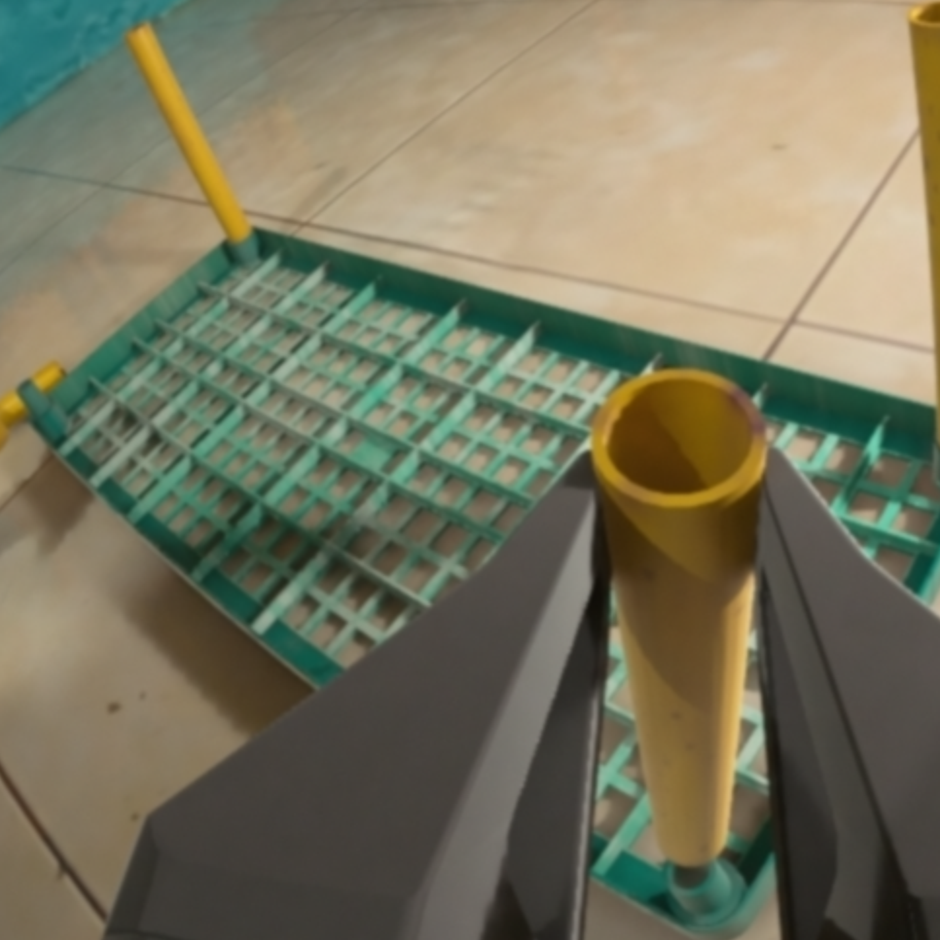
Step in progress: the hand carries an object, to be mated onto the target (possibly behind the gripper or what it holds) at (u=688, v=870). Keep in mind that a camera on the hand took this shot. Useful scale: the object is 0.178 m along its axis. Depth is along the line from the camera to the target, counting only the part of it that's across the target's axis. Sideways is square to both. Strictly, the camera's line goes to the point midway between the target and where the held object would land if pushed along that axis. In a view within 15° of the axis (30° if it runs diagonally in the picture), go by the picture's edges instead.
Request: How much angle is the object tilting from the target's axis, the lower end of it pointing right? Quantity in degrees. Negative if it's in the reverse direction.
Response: -7
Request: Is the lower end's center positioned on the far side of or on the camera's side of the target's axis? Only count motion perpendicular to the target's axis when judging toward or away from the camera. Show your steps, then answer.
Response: Lower end at (690, 833), target at (688, 870)
Gap along the axis ≈ 11.5 mm
Pushed straight on, it lands at (699, 845)
Its miss has a component of 15.4 px away from the camera
Scale that way ≈ 3.2 px/mm
Offset = 15.4 / 3.2 = 4.8 mm
=> far side
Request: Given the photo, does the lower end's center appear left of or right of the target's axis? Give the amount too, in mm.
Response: right, 6.5 mm
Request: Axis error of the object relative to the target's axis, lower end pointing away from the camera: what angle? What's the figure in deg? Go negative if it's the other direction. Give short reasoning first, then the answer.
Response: Lower end at (690, 833)
50 mm back along its center line: (689, 781)
If it were straight, that would be at (646, 765)
The difference has a component of 34.3 px towards the camera
At about 3.86 px/mm, that's 34.3 / 3.86 = 8.9 mm
Its top leans asin(8.9 / 50) = 10° that way, so its lower end points away from the camera
=> 10
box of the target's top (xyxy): [661, 845, 716, 895]
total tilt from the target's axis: 12°
